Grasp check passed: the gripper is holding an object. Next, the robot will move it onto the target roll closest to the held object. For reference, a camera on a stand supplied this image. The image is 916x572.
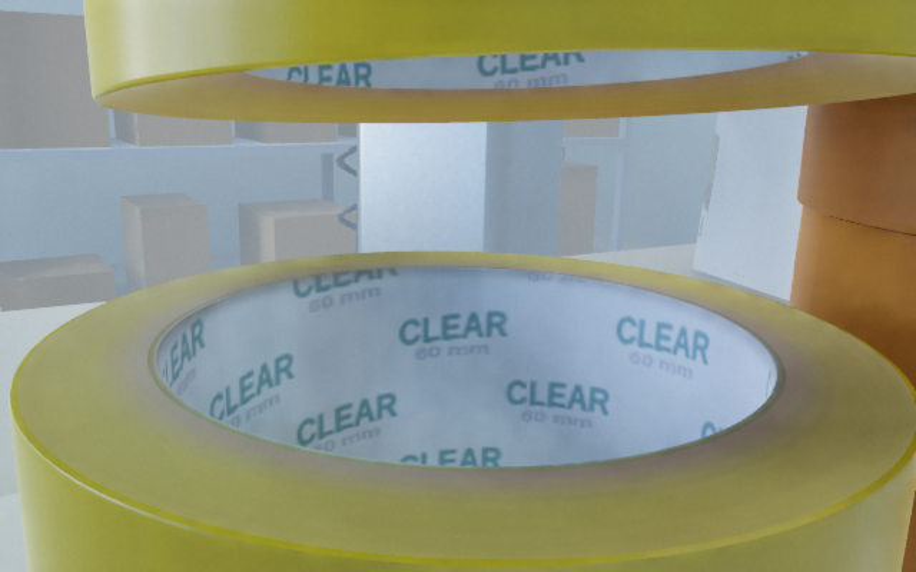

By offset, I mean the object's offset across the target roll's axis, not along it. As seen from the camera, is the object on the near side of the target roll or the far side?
far

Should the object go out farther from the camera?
No

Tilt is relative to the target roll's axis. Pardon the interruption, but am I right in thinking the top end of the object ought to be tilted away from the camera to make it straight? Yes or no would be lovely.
No

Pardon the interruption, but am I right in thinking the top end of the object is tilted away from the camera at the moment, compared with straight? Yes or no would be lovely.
Yes

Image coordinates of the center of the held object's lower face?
[521, 103]

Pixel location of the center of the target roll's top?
[466, 332]

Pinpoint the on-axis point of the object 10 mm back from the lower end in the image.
[521, 35]

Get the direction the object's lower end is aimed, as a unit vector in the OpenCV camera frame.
[0.02, 0.99, 0.15]

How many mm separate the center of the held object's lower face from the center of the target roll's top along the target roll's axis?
32.2 mm

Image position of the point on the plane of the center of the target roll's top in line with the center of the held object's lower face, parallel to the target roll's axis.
[512, 308]
